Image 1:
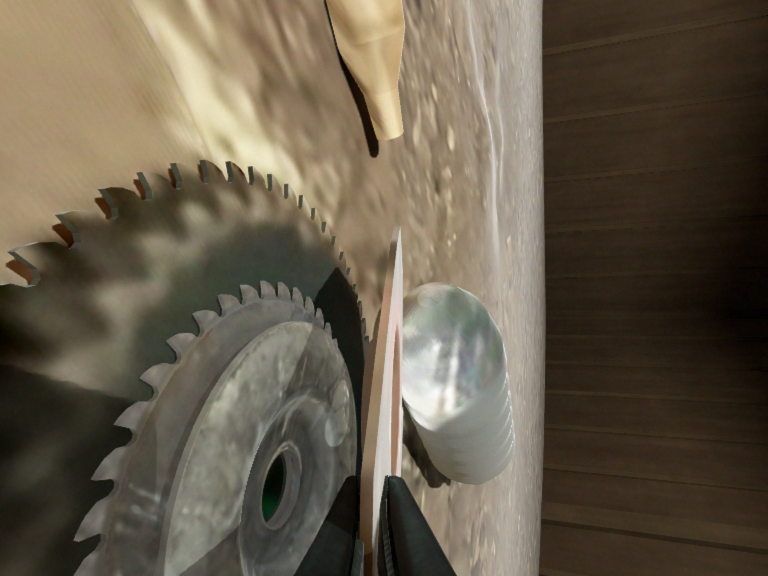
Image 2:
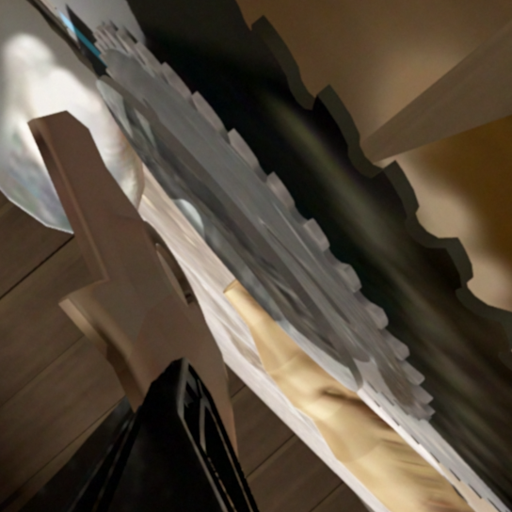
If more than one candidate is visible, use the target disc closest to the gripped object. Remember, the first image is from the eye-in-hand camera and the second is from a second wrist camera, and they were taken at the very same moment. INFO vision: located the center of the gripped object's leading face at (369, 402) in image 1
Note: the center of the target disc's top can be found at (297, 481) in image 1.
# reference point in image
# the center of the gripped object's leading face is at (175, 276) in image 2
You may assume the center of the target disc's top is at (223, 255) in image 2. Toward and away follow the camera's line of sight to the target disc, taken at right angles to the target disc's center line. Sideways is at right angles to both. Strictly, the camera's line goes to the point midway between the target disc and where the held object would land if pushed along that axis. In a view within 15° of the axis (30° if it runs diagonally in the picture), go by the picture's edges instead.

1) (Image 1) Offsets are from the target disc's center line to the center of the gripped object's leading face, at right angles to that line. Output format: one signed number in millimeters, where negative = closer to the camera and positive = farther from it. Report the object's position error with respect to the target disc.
15
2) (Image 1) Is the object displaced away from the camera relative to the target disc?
Yes
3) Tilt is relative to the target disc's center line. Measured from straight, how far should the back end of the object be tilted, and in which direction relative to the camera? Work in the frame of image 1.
14°, toward the camera
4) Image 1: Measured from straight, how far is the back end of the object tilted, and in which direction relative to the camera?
14°, away from the camera
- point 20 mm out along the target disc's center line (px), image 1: (365, 490)
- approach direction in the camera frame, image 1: [-0.95, 0.02, 0.32]
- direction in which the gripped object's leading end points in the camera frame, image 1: [-1.00, -0.01, 0.08]
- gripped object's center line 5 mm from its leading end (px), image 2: (160, 285)
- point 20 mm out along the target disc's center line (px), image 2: (161, 309)
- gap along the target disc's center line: 13 mm
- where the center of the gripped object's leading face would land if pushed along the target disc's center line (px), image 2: (208, 248)
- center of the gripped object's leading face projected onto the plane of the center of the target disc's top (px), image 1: (331, 399)
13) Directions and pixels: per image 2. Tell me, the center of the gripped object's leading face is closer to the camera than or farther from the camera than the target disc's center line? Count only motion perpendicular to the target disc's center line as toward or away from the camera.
farther
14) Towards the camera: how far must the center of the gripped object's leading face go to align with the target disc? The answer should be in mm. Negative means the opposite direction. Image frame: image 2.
28
